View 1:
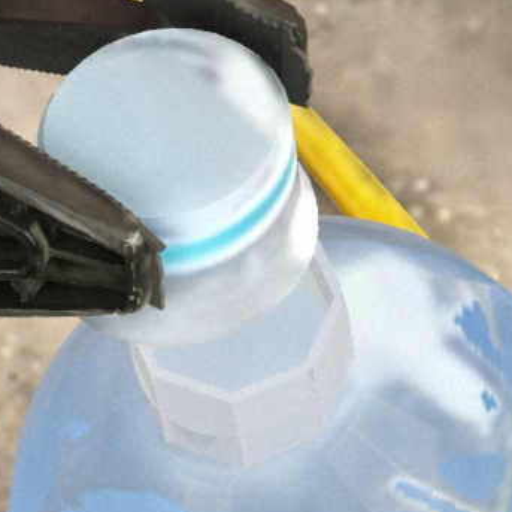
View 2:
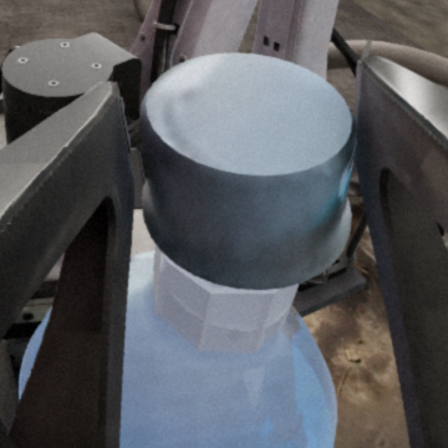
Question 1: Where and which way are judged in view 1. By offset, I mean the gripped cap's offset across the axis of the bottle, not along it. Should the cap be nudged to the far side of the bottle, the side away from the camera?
No
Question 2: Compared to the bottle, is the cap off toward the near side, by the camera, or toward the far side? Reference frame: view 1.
Toward the far side, 4.1 mm.
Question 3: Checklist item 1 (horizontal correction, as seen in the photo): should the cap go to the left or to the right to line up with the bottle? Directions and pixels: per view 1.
Right
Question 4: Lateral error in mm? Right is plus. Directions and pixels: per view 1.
-4.5 mm
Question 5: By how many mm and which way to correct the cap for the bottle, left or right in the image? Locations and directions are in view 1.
4.5 mm right
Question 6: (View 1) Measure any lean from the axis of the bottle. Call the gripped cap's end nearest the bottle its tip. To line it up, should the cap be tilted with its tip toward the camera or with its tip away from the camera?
Tilt it 8° with its tip away from the camera.
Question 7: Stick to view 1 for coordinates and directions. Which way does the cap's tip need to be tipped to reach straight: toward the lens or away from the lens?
Away from the lens, by 8°.
